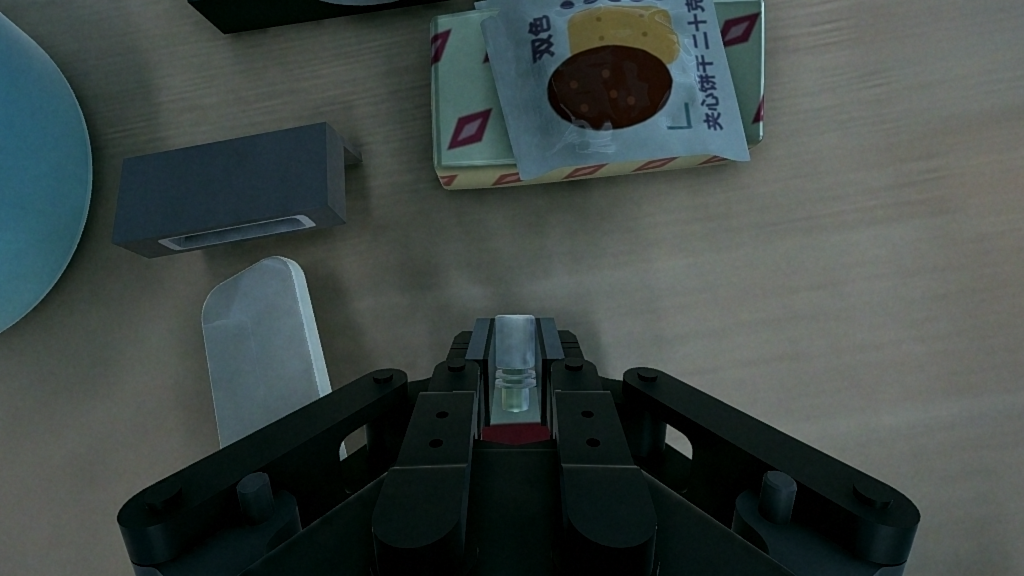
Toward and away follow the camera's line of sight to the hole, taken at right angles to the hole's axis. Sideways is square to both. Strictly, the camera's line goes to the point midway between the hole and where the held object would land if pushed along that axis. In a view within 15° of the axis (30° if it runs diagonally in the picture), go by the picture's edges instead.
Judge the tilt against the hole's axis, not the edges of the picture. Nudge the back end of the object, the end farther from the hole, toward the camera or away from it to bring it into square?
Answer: Away from it
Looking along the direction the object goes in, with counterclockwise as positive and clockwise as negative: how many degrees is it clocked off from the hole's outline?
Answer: 16°
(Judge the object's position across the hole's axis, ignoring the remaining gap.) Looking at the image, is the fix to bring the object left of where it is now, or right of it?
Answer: The fix is to bring it left.
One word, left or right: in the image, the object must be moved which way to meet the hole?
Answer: left
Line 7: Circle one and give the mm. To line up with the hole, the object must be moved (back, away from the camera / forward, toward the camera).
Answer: Forward, toward the camera, 16.8 mm
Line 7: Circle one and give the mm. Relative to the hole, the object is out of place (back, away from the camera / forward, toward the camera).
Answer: Back, away from the camera, 16.8 mm
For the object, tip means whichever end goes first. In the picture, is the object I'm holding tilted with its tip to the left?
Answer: Yes
